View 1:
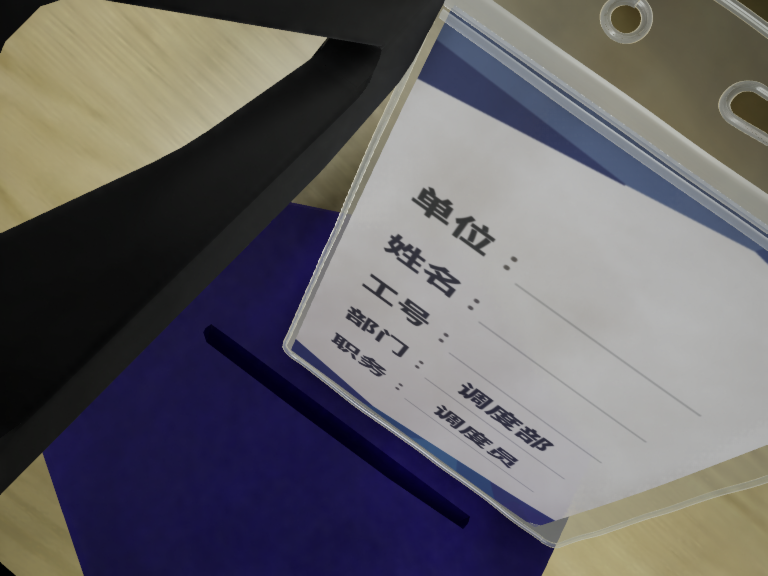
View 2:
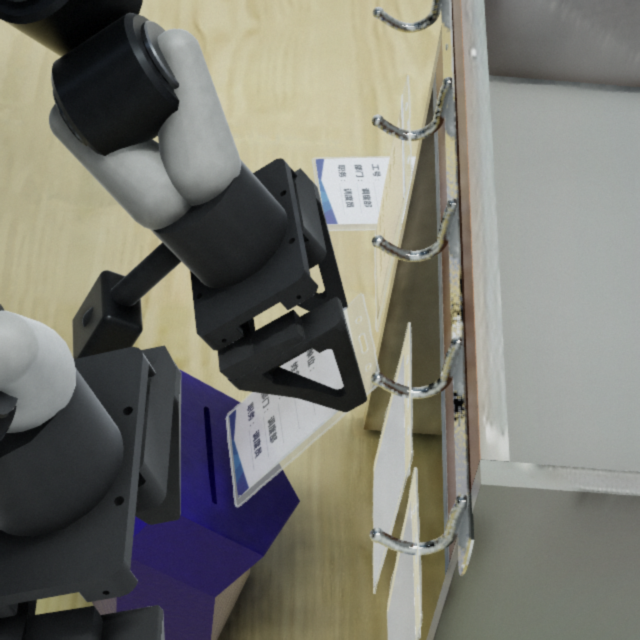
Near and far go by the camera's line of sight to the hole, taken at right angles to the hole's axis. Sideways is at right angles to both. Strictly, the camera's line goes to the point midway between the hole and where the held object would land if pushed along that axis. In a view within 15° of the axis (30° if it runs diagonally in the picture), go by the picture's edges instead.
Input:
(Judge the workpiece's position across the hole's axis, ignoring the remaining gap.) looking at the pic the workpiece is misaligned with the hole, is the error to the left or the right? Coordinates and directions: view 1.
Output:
to the right
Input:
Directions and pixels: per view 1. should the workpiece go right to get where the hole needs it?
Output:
no
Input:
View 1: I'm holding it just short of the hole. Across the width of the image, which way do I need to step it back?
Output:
To the left.
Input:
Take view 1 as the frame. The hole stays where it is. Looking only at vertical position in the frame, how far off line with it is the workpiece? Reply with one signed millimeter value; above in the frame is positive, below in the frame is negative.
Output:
-7.4 mm
